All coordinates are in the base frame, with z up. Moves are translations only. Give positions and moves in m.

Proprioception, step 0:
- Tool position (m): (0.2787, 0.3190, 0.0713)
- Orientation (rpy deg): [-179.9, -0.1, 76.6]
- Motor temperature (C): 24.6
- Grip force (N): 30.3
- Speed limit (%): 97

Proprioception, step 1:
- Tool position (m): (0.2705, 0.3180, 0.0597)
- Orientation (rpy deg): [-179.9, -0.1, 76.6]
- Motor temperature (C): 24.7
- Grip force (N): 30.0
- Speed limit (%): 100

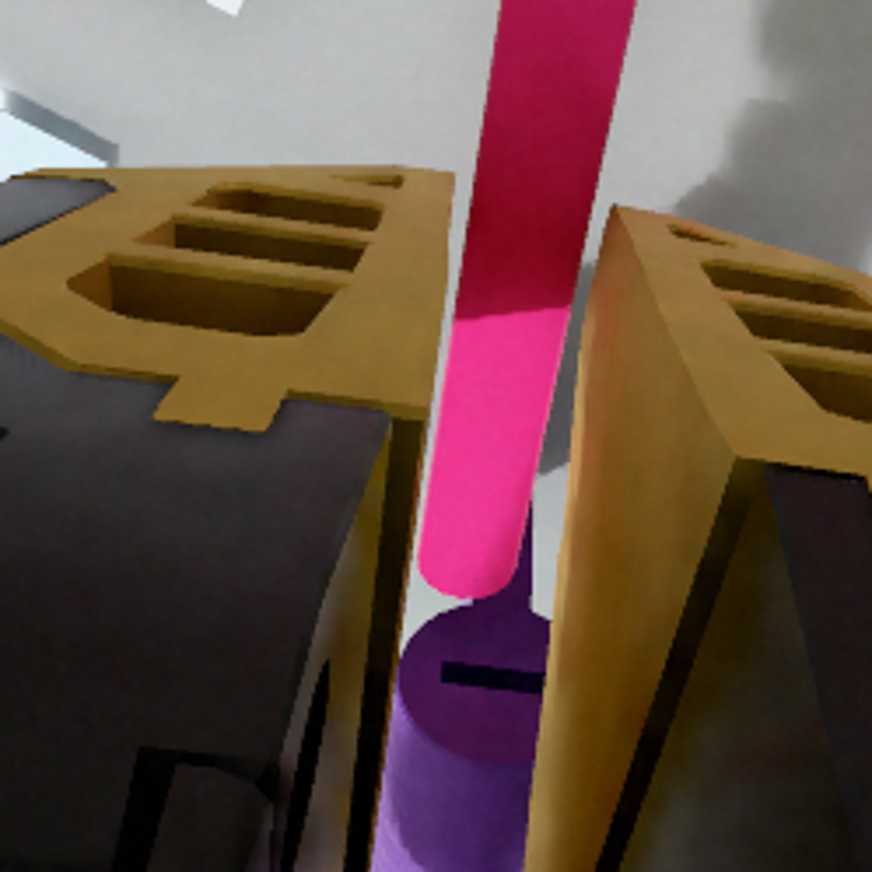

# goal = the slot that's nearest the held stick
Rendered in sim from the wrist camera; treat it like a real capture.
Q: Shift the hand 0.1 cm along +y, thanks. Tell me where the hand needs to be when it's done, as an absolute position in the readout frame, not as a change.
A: (0.2705, 0.3190, 0.0597)
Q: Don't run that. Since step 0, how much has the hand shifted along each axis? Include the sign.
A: (-0.0082, -0.0010, -0.0116)
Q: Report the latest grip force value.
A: 30.0 N
